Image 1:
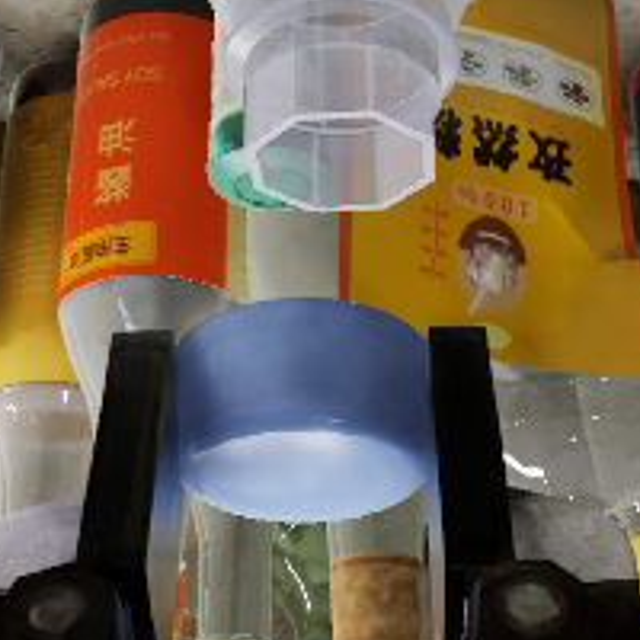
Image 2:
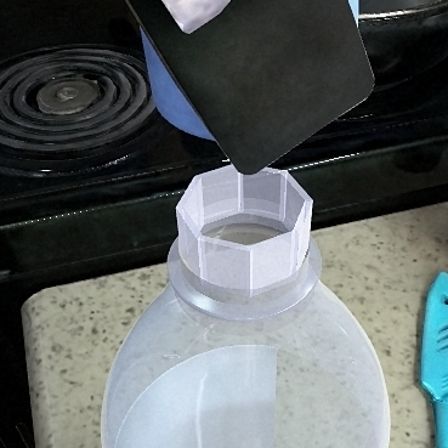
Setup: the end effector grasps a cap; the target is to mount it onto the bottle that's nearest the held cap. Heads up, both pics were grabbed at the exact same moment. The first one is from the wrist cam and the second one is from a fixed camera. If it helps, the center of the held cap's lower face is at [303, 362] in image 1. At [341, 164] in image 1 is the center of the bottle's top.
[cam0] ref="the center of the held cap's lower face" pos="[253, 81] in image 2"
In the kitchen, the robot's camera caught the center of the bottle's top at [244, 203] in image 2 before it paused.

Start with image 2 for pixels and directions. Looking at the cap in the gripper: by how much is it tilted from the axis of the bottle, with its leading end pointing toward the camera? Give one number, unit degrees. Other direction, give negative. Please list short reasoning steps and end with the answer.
If it were straight, the cap would be seen about 60° from end-on
It's seen about 58° from end-on
Its tail end leans 60 - 58 = 2° toward the camera, so its leading end points away from the camera
Answer: -2

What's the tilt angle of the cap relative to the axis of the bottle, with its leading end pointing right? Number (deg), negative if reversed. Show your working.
Leading end at [253, 81]
10 mm back along its center line: [248, 19]
If it were straight, that would be at [254, 18]
The difference has a component of 5.4 px left
At about 6.87 px/mm, that's 5.4 / 6.87 = 0.8 mm
Its tail end leans asin(0.8 / 10) = 5° that way, so its leading end points right
Answer: +5

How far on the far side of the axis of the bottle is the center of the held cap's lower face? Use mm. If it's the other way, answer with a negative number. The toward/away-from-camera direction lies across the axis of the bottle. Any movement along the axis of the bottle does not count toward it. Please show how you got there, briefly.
Image 2: leading end at [253, 81], bottle at [244, 203]
Image 1: leading end at [303, 362], bottle at [341, 164]
Let g be the gap along the axis, d the offset away from image 2's camera, and s the offset to the right in image 2
s ≈ 1.7 mm
In image 2 it looks 19.0 mm out along the axis: 0.76 g + 0.65 d - 0.01 s = 19.0
In image 1 it looks -5.1 mm across the axis (right is positive): 0.92 d - 0.39 s = -5.1
Solving: g = 29.1 mm, d = -4.8 mm
Answer: -4.8

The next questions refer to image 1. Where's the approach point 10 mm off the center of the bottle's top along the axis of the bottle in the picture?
[342, 229]

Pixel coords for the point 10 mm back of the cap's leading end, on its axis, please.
[303, 436]

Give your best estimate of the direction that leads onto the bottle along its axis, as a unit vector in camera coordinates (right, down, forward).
[-0.01, -0.88, 0.48]

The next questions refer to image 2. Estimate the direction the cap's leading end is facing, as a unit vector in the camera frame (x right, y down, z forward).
[0.08, 0.63, 0.77]

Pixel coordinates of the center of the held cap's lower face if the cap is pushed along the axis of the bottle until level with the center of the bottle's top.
[253, 220]

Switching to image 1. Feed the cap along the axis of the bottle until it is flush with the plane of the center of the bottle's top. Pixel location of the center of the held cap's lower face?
[303, 163]

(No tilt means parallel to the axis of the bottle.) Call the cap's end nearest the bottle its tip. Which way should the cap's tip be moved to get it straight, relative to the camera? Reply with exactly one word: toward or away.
toward

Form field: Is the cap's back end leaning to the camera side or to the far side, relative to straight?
The back end leans 5° to the camera side.
